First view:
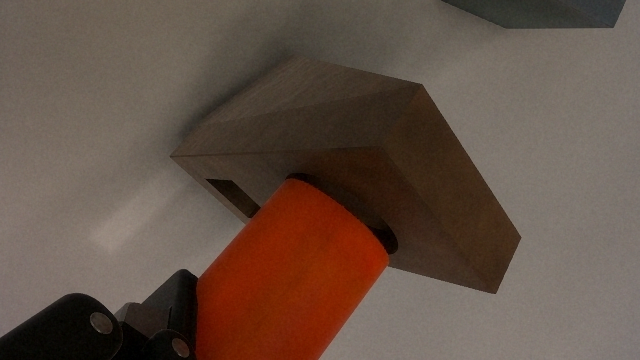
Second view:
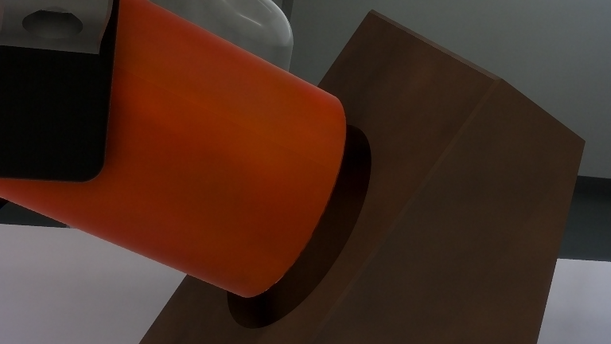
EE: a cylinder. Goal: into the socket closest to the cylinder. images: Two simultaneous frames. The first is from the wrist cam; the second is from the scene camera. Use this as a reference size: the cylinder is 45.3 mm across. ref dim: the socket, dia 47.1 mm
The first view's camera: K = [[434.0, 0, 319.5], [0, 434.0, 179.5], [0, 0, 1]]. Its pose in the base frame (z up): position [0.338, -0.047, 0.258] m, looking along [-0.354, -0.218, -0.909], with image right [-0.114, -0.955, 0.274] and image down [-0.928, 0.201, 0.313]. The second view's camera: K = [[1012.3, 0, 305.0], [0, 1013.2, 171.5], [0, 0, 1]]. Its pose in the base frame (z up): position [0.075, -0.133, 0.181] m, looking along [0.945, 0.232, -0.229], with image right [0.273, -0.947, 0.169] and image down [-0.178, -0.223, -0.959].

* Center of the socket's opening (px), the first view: (339, 215)
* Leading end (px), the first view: (335, 222)
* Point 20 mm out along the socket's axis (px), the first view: (308, 261)
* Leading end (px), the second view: (285, 194)
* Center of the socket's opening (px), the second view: (295, 223)
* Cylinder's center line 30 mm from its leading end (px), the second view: (155, 134)
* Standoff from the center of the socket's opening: 4.3 mm
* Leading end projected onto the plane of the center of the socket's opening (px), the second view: (302, 204)
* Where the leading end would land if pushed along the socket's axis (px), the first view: (342, 212)
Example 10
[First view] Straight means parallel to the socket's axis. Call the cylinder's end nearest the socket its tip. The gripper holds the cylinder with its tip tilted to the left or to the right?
The tip is tilted to the right.
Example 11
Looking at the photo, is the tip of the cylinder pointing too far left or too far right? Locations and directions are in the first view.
It's pointing too far right.
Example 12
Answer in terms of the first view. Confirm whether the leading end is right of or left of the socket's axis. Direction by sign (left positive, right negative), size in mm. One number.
-0.2
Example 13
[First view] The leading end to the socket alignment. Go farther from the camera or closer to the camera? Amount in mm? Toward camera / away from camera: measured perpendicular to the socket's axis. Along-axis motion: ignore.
Farther, 4.4 mm
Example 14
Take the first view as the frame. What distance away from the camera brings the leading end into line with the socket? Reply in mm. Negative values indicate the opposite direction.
4.4
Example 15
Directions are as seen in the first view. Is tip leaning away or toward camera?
toward
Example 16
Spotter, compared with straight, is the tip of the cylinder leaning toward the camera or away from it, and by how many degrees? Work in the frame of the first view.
Toward the camera, 4°
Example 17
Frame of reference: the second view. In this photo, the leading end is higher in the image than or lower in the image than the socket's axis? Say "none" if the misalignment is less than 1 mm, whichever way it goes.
Higher
